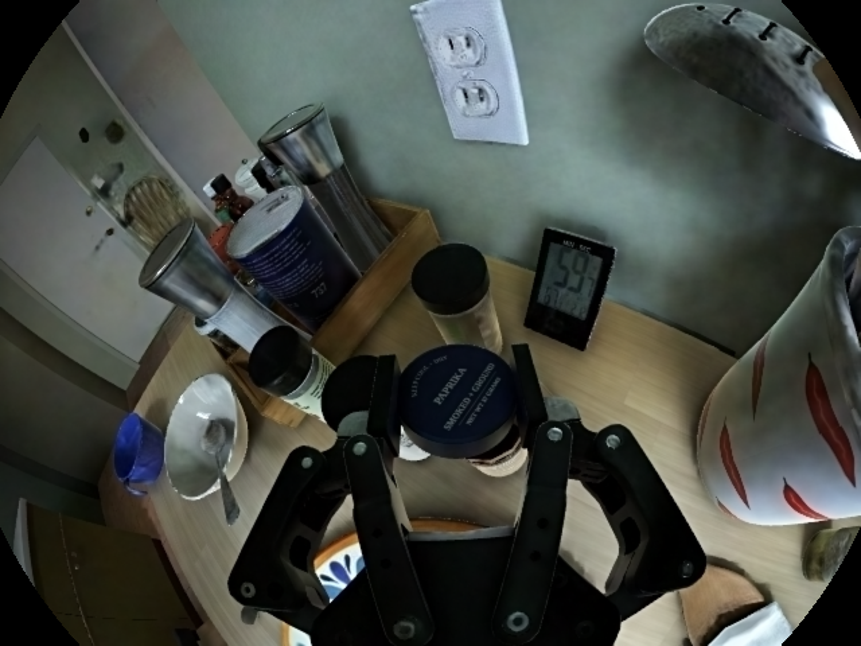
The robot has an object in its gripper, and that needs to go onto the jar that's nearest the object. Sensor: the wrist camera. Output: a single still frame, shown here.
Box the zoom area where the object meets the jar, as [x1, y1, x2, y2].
[330, 310, 560, 540]
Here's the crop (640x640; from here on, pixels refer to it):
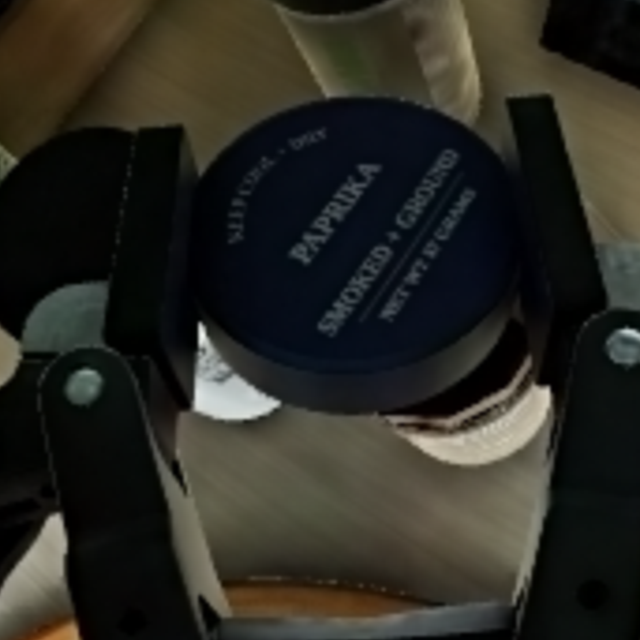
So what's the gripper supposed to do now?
Swing the object's top 10 degrees left and 16 degrees toward the bottom of the picture, pivoting on its lower end. Shift the object 7 mm right and 1 mm toward the top of the picture. Then guide it straight on.
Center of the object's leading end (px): (355,268)
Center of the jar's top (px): (424,298)
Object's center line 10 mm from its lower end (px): (351,230)
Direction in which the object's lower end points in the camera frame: [0.12, 0.74, 0.66]
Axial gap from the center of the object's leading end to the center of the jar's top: 24 mm
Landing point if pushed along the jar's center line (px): (385,306)
